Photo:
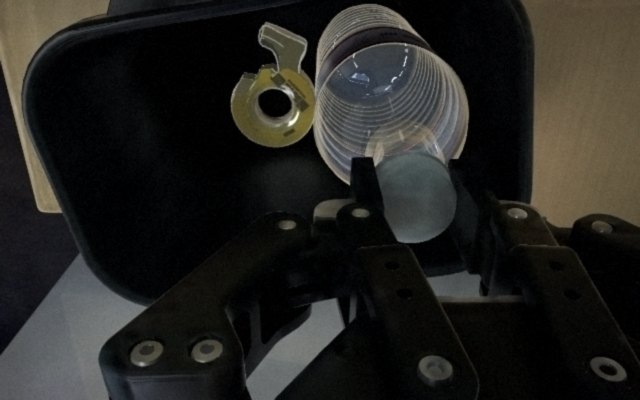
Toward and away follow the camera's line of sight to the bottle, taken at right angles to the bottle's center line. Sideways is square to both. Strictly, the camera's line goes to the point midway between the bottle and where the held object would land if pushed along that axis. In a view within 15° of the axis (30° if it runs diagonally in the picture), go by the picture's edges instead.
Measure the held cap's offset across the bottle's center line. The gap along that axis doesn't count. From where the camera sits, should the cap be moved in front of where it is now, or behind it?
in front
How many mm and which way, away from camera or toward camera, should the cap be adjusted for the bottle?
6.2 mm toward the camera.
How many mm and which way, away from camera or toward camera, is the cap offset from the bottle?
6.2 mm away from the camera.
